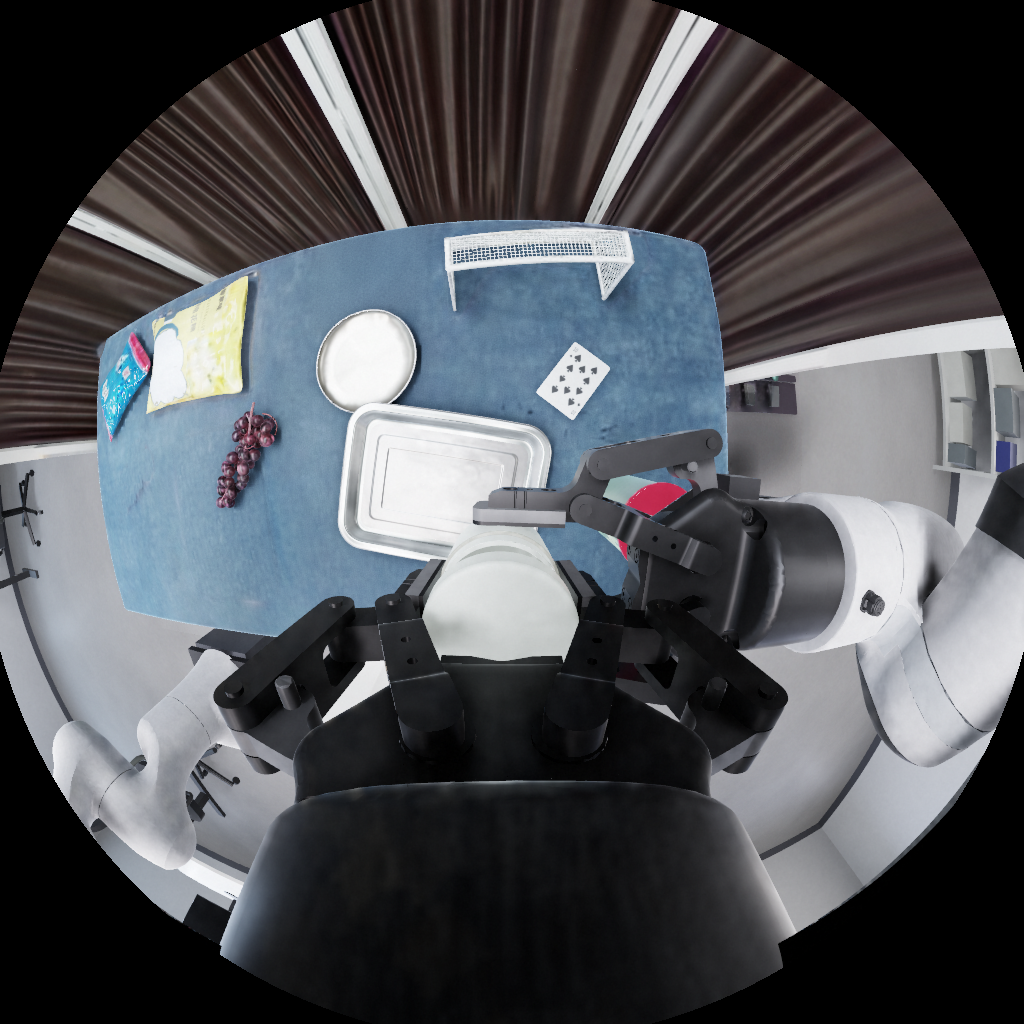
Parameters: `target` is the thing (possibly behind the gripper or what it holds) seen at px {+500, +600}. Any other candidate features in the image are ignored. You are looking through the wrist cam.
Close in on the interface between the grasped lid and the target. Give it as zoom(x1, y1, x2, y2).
zoom(400, 450, 620, 670)
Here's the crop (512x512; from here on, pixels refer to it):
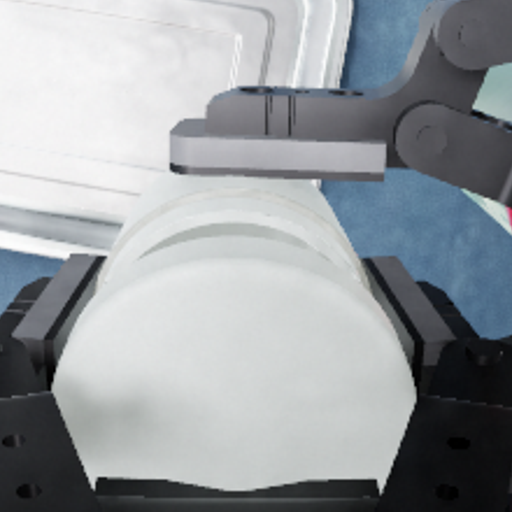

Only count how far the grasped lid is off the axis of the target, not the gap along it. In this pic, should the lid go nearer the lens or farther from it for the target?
Nearer

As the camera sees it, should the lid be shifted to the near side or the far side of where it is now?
the near side

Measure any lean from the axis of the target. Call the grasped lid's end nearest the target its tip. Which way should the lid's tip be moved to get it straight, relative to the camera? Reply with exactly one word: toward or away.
away

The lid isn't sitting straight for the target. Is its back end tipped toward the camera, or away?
Away
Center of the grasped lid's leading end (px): [233, 398]
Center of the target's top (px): [233, 350]
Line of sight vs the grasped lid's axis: 30.1°
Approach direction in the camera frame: [-0.03, -0.18, 0.98]
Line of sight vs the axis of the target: 24.2°
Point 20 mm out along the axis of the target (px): [233, 410]
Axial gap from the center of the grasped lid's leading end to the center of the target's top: 5.4 mm
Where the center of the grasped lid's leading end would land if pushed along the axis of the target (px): [233, 382]
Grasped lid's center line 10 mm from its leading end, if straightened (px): [233, 430]
